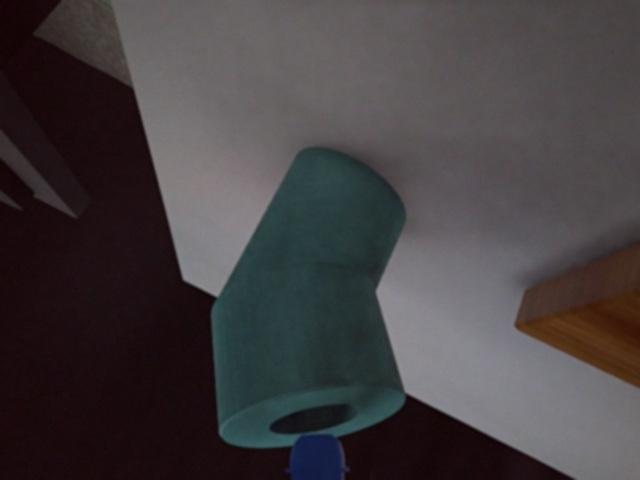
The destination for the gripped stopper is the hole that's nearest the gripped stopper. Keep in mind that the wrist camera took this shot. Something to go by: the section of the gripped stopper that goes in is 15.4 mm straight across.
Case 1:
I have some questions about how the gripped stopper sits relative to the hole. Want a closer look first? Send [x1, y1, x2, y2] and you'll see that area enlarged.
[220, 290, 410, 480]
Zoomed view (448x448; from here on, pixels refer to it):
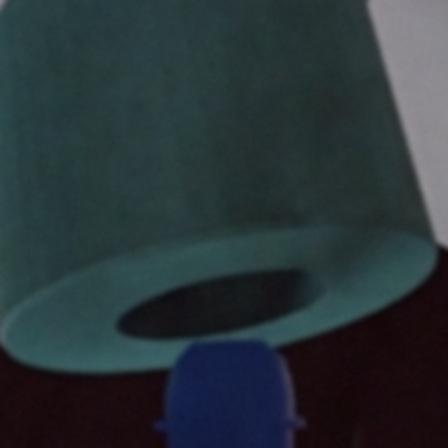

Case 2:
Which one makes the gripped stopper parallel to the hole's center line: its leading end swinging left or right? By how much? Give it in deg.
left, 10°

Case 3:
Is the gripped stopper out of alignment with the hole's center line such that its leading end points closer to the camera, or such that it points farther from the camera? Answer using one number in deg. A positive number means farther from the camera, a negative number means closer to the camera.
-10

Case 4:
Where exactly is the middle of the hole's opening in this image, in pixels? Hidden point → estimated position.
(224, 307)

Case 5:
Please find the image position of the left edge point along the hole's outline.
(116, 329)

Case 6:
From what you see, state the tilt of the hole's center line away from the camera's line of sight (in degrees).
76°

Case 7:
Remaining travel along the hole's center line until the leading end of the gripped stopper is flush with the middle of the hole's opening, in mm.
3.0 mm

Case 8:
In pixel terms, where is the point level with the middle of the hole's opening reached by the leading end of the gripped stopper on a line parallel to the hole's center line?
(222, 307)

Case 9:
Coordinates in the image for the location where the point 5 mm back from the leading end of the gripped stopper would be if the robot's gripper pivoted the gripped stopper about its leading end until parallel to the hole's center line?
(239, 401)
